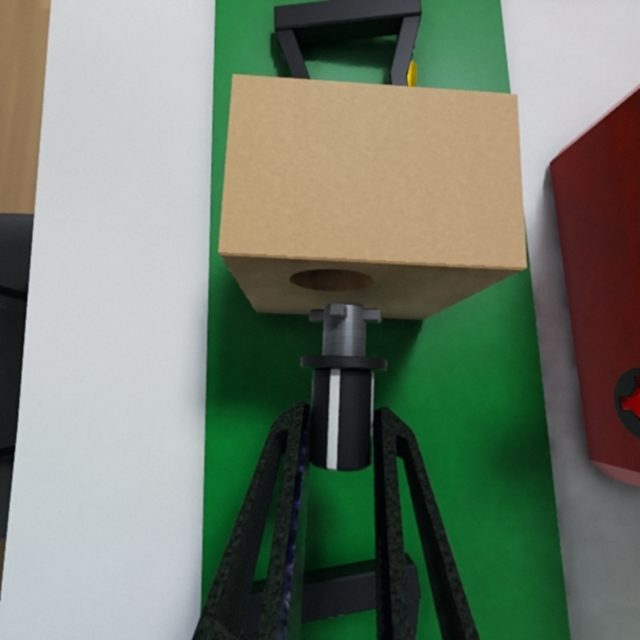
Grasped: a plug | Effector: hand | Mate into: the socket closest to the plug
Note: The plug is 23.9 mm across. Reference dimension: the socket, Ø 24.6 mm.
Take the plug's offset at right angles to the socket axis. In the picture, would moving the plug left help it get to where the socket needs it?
Yes
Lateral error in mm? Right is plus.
4.2 mm
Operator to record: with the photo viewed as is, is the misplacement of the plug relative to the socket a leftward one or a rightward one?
Rightward
